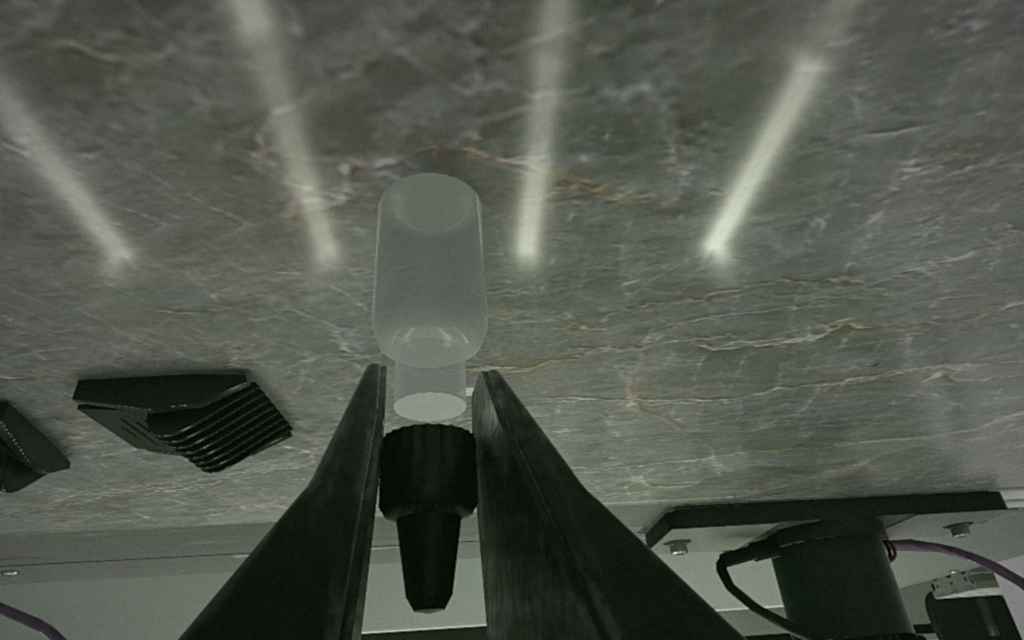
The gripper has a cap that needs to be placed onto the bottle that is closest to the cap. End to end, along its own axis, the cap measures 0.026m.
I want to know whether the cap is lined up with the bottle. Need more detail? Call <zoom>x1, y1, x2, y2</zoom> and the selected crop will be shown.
<zoom>230, 250, 620, 640</zoom>
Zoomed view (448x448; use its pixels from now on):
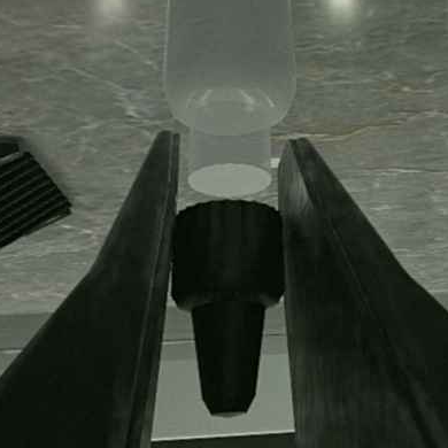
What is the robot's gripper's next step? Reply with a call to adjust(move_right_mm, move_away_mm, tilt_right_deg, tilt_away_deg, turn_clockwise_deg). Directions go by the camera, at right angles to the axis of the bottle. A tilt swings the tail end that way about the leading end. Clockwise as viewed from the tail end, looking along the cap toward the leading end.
adjust(0.2, -3.2, 0, -1, 0)
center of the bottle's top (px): (229, 181)
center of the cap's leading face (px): (228, 217)
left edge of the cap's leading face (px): (173, 219)
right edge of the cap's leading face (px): (282, 216)
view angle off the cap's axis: 71 deg
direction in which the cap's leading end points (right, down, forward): [-0.07, -0.87, 0.49]
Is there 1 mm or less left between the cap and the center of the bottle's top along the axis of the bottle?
no
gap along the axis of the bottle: 4 mm
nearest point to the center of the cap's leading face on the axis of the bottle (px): (229, 209)
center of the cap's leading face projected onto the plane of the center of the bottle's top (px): (228, 189)
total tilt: 1 deg
